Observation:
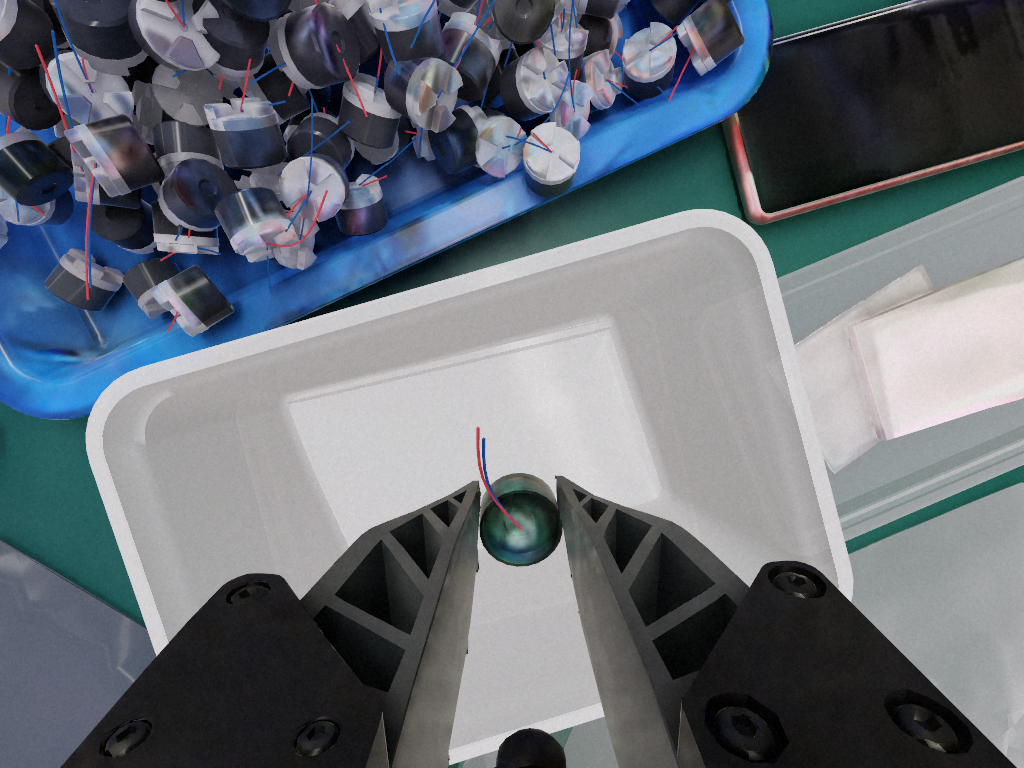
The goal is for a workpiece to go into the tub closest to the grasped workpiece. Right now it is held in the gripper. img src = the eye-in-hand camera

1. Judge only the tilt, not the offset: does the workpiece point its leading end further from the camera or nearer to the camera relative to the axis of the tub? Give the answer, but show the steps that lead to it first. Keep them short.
If it were straight, the workpiece would be seen about 17° from end-on
It's seen about 26° from end-on
Its back end leans 26 - 17 = 9° further from the camera, so its leading end points nearer to the camera
=> nearer

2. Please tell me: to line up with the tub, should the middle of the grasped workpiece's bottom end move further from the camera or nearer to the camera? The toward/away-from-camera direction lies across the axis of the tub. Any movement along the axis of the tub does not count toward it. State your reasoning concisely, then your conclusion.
Leading end at (518,507), tub at (484,506)
Gap along the axis ≈ 10.0 mm
Pushed straight in, it lands at (516,496)
Its miss has a component of 7.7 px nearer to the camera
Scale that way ≈ 3.58 px/mm
Offset = 7.7 / 3.58 = 2.2 mm
=> further
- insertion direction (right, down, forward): [-0.04, -0.05, 1.00]
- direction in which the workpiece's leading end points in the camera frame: [-0.04, -0.21, 0.98]
